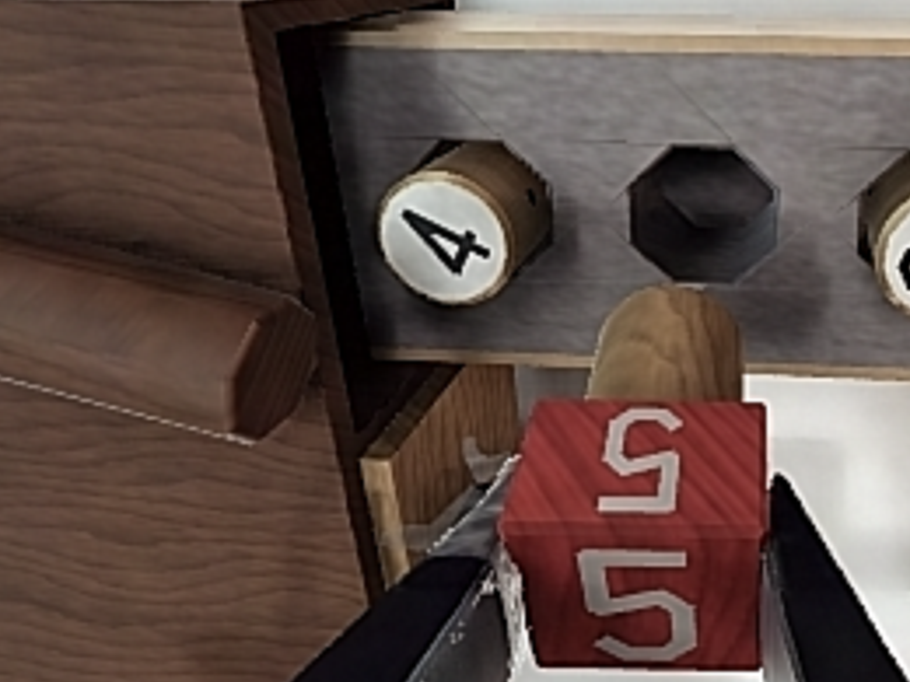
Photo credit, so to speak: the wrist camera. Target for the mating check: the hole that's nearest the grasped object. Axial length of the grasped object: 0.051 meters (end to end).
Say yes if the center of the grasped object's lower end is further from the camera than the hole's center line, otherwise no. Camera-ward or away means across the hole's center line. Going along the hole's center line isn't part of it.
yes

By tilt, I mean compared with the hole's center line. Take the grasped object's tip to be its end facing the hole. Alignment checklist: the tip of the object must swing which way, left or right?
right

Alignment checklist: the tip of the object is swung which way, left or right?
left

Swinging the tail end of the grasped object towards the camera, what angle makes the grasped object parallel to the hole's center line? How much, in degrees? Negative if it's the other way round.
12

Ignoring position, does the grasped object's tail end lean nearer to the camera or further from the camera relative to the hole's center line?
further
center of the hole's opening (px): (703, 218)
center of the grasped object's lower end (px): (673, 333)
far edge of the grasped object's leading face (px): (656, 379)
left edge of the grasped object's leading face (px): (609, 318)
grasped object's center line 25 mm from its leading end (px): (660, 445)
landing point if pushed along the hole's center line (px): (692, 275)
